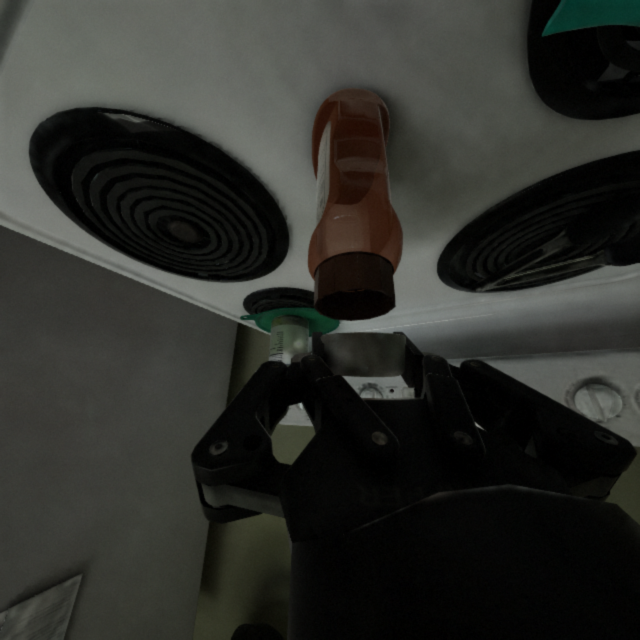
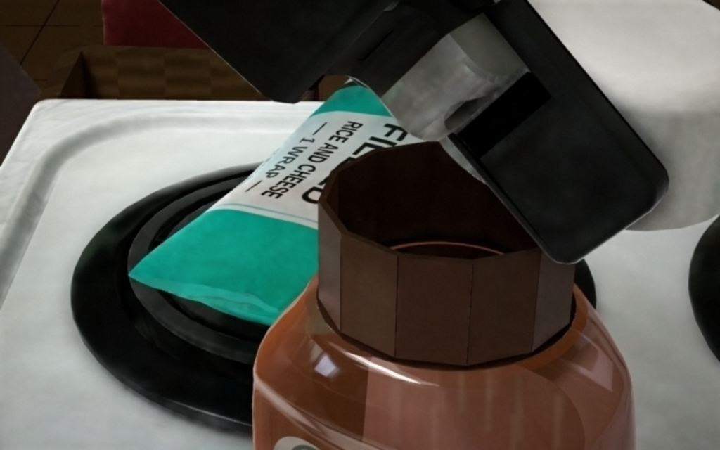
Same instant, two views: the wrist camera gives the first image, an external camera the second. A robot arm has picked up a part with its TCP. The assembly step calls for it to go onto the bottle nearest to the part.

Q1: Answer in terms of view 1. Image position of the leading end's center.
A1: [361, 337]
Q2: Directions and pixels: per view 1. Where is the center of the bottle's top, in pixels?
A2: [354, 307]
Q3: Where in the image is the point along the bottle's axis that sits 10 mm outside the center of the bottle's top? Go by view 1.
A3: [354, 323]
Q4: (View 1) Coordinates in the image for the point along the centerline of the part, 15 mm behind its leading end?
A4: [362, 360]
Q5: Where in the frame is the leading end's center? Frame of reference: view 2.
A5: [581, 143]
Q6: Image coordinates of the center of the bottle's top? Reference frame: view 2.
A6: [451, 196]
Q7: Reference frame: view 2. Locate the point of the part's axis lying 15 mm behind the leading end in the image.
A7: [605, 66]
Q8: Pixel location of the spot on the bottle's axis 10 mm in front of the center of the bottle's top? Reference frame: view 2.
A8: [453, 145]
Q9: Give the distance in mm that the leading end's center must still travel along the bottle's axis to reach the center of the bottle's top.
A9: 12.1 mm
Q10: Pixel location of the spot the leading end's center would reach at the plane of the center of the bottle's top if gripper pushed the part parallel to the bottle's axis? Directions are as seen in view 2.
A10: [574, 204]
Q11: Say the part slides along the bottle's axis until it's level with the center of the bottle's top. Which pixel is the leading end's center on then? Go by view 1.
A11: [361, 319]
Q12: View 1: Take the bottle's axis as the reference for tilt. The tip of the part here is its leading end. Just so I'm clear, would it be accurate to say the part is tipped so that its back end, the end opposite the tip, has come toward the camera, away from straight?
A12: No
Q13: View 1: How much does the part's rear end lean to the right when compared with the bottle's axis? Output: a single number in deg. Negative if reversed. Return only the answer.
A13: -1
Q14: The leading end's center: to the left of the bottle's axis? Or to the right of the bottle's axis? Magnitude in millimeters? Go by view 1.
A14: Right, 3.9 mm
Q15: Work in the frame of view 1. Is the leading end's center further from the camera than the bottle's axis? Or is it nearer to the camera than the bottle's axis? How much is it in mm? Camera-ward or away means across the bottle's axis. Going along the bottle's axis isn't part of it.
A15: Further, 21.7 mm
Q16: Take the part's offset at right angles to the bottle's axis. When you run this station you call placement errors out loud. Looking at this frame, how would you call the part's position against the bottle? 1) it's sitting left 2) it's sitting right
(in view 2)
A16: 2
